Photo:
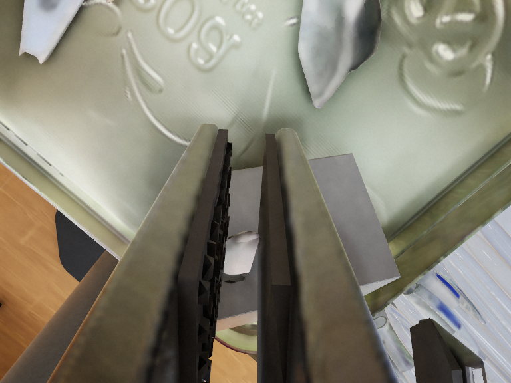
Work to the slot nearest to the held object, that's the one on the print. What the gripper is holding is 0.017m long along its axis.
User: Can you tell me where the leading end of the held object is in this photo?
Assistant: (233, 272)

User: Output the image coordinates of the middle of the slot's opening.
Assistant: (231, 277)

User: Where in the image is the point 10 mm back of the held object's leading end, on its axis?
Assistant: (240, 250)

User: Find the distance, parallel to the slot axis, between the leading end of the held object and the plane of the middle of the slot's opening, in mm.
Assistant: Unclear from nearly end-on: about 26 to 40 mm. A side view would help.

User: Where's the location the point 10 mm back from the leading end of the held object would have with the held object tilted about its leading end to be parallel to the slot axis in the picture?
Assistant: (238, 260)

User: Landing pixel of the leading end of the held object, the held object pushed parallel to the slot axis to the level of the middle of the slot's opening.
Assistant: (222, 297)

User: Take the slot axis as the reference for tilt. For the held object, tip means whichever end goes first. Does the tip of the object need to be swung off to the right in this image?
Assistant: Yes.

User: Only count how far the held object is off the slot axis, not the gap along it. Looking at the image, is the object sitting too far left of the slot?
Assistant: Yes

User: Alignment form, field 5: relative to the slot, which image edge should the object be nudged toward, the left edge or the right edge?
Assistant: Right edge

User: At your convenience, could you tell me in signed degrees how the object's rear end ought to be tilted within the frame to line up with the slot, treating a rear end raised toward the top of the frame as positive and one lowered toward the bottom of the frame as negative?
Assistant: -13°

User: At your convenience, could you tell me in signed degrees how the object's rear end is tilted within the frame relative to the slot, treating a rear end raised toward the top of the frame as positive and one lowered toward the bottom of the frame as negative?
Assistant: +13°

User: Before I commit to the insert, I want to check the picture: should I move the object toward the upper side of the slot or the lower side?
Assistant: Move it toward the upper side in the picture.

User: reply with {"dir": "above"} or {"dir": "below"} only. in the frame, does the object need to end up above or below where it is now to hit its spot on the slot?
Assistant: {"dir": "above"}
